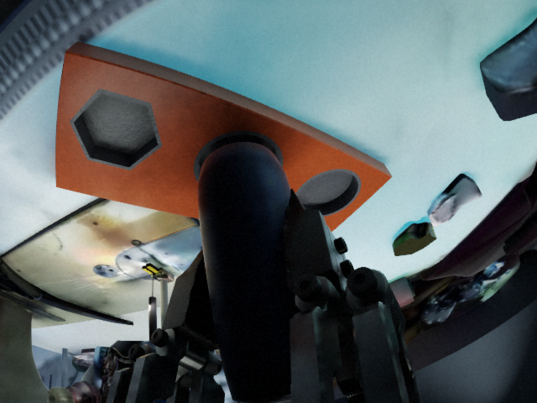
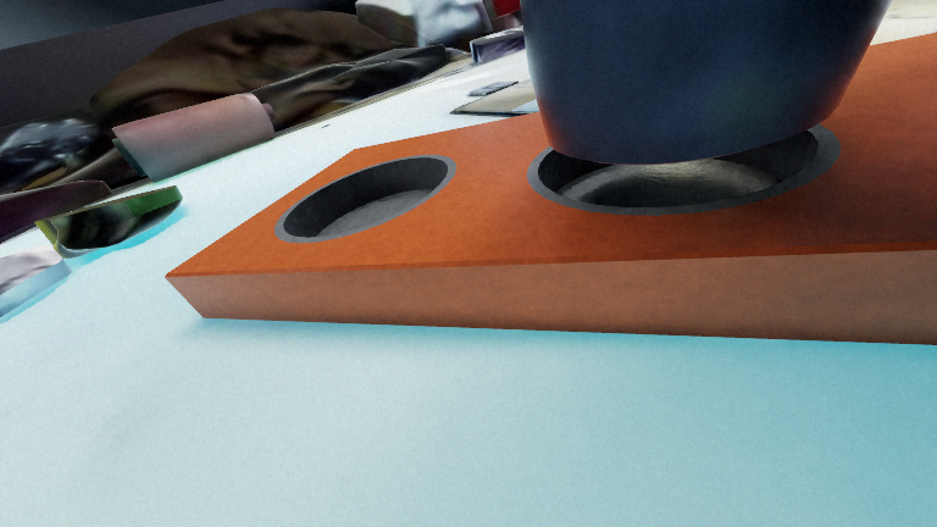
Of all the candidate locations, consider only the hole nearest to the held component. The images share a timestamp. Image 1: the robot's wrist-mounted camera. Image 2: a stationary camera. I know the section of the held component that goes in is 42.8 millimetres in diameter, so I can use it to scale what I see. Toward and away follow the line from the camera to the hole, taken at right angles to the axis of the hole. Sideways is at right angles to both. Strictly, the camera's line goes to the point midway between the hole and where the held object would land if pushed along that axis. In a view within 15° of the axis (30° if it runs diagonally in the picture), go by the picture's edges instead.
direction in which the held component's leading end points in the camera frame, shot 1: [-0.19, -0.76, 0.63]
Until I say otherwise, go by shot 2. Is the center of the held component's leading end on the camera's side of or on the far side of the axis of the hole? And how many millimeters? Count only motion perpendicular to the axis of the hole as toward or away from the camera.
camera's side, 1.8 mm
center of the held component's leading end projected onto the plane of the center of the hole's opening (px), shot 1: [238, 164]
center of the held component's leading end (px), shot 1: [239, 171]
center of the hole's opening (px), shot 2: [655, 150]
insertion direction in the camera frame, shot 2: [0.25, 0.80, 0.55]
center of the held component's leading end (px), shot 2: [666, 124]
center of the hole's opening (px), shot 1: [239, 168]
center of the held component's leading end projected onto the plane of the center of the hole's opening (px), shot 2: [664, 153]
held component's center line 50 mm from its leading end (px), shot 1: [255, 258]
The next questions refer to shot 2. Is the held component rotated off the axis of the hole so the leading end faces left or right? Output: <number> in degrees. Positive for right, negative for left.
-0.1
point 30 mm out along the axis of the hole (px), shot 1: [247, 212]
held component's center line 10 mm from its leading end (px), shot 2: [671, 59]
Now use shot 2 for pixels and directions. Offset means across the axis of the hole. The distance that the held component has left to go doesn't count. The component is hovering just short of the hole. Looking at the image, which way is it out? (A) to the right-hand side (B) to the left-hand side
A
